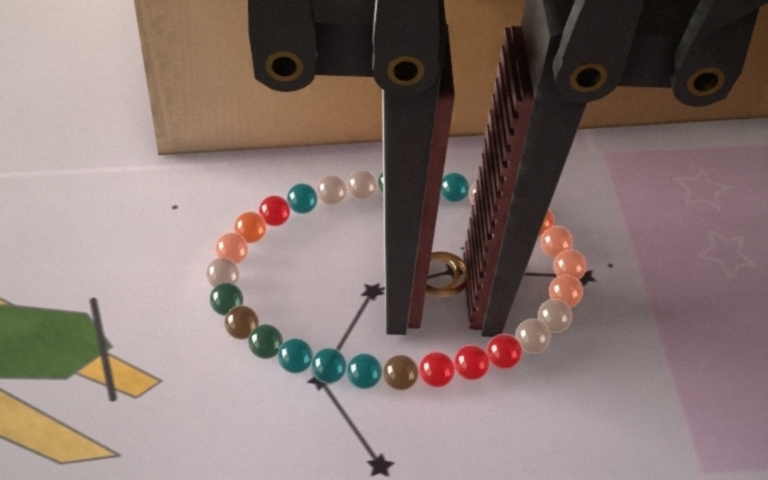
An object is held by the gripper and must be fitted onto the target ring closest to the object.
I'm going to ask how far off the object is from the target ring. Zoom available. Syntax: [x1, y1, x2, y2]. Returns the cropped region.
[380, 210, 510, 340]
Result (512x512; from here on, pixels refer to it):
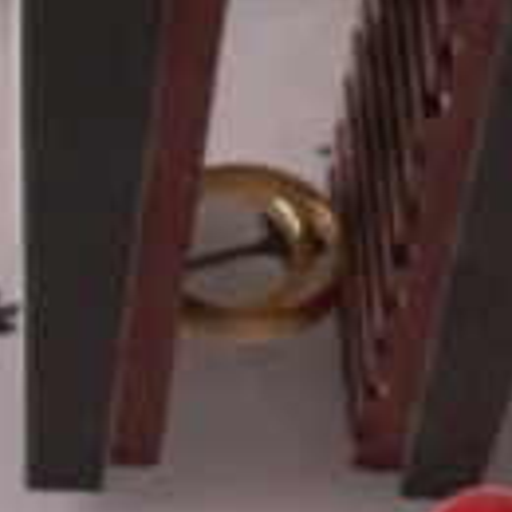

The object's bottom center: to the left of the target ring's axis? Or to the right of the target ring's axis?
Right

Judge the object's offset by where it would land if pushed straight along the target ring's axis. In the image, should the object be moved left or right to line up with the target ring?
Left

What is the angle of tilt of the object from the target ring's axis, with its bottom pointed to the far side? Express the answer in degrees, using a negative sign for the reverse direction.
0

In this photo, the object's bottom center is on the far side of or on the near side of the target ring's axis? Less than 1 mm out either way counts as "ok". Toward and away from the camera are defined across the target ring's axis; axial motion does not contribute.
Near side

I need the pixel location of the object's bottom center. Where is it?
(249, 262)

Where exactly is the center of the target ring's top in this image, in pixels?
(206, 235)

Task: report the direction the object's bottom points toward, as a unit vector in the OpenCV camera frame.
[-0.06, 0.66, 0.75]

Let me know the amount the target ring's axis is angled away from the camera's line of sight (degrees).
40°

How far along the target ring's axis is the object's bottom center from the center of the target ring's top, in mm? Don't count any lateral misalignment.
2 mm

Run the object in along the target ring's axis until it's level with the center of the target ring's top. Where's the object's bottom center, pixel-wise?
(248, 279)
